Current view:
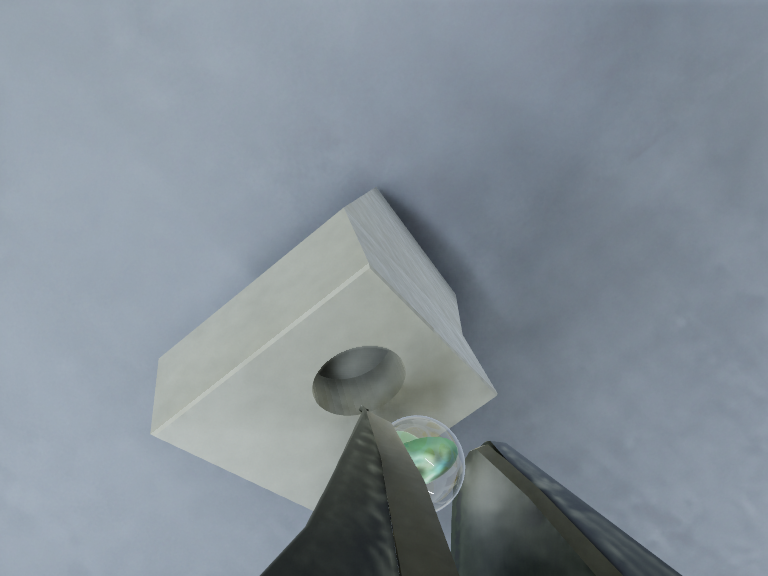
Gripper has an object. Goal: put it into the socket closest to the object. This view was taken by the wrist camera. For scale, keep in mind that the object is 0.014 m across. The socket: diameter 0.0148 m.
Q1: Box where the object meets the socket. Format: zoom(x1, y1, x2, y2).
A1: zoom(260, 306, 530, 576)
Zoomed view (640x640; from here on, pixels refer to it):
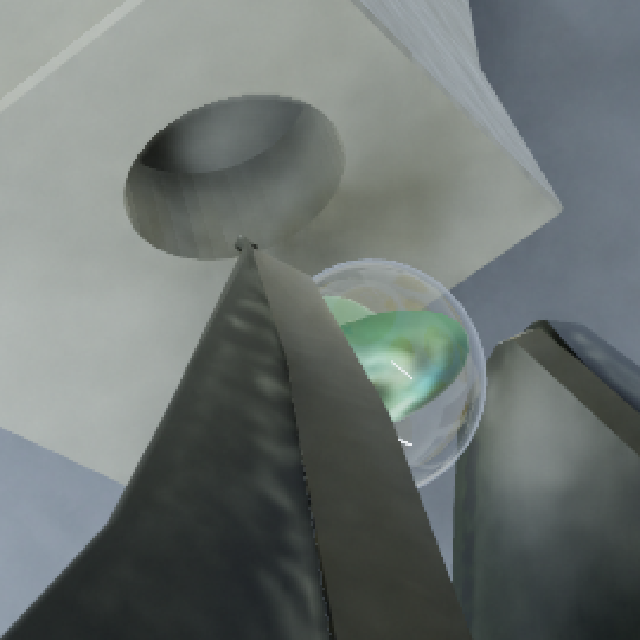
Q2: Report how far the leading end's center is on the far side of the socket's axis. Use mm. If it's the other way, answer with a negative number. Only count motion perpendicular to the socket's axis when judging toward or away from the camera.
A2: +7.9
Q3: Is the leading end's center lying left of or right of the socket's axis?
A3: Right
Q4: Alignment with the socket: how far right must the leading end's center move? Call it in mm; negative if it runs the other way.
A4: -4.2
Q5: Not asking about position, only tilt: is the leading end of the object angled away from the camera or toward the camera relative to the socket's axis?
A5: Toward
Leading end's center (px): (341, 283)
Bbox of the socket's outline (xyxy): [123, 94, 344, 260]
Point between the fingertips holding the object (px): (411, 273)
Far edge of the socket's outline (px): (262, 250)
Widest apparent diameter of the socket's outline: 228 px
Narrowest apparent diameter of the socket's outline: 155 px
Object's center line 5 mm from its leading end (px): (363, 347)
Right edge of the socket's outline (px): (343, 142)
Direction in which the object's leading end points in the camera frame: [-0.26, -0.62, 0.74]
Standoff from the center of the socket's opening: 4.6 mm
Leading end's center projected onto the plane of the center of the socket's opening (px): (321, 232)
